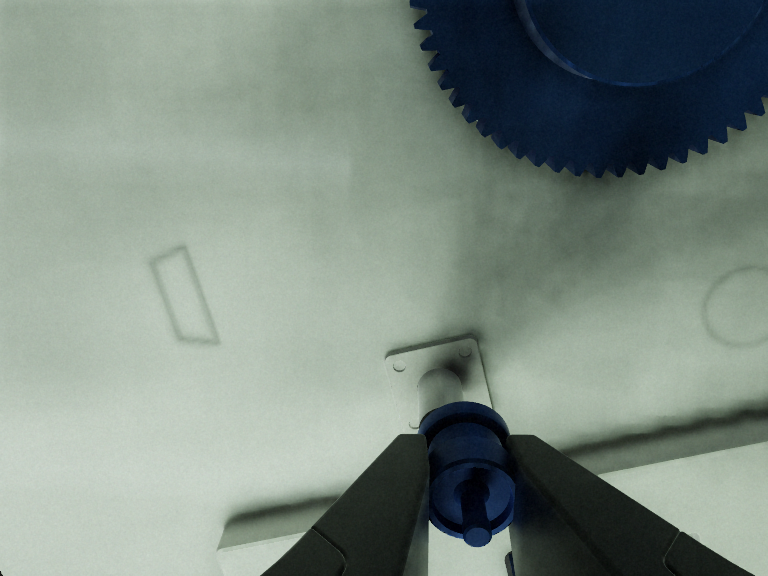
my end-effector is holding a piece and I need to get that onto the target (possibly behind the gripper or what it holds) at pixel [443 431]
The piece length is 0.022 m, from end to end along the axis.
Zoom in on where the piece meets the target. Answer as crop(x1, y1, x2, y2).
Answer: crop(350, 306, 620, 576)
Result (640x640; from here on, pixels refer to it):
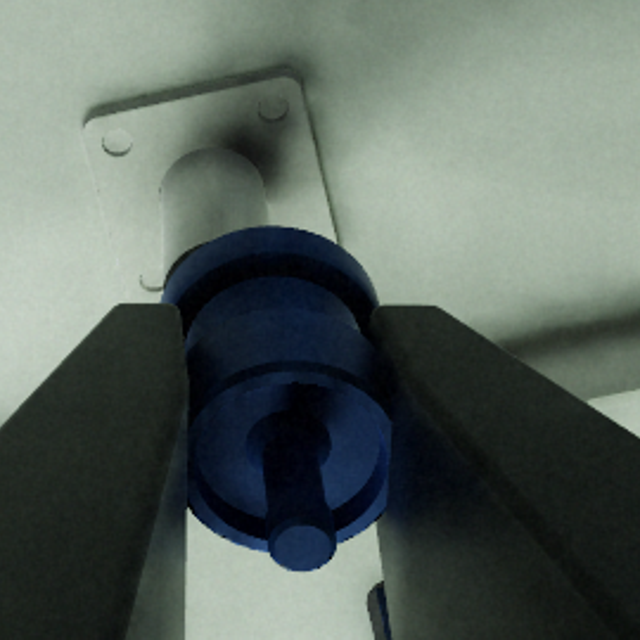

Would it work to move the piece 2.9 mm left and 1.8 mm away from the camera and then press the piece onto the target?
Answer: Yes. It's already straight, so go ahead.

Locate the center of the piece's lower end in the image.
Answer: [267, 318]

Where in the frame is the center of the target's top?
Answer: [222, 297]

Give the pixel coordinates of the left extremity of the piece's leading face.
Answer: [157, 330]

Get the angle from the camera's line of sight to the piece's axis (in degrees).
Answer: 33

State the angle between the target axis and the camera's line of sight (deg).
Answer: 31

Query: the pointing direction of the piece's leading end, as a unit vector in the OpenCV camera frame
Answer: [0.02, -0.35, 0.94]

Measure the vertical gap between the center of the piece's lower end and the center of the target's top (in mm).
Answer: 6.5

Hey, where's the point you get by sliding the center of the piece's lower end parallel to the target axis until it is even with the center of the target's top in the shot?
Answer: [260, 270]

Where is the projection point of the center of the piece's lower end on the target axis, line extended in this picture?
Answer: [227, 347]

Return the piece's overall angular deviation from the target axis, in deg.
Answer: 2
